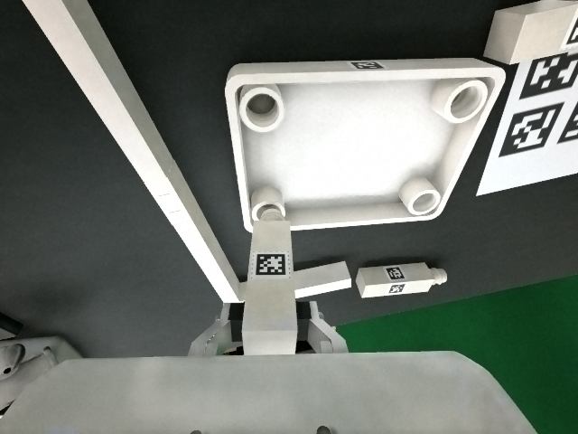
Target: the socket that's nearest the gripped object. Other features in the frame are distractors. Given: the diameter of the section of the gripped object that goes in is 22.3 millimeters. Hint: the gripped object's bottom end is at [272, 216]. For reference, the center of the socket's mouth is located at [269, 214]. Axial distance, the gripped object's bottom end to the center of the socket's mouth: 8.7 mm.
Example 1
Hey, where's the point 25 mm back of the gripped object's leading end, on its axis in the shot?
[271, 233]
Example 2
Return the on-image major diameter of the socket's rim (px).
25
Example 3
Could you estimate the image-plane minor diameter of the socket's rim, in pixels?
19
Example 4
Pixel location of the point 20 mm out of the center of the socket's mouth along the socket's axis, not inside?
[270, 228]
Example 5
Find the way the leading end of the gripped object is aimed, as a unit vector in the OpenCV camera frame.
[-0.04, -0.58, 0.81]
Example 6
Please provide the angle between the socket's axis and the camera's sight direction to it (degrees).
40
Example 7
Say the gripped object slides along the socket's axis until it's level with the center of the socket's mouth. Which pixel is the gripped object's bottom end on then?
[271, 211]
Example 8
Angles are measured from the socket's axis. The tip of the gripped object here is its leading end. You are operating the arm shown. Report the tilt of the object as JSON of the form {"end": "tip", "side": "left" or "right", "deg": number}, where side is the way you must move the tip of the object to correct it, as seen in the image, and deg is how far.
{"end": "tip", "side": "left", "deg": 4}
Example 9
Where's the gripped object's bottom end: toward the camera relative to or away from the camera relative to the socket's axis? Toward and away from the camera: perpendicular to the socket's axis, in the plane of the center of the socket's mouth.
toward
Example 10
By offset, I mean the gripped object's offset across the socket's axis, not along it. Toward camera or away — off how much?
4 mm toward the camera.
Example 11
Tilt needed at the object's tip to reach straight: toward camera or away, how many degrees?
Toward, 5°
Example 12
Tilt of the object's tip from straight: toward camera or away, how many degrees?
Away, 5°
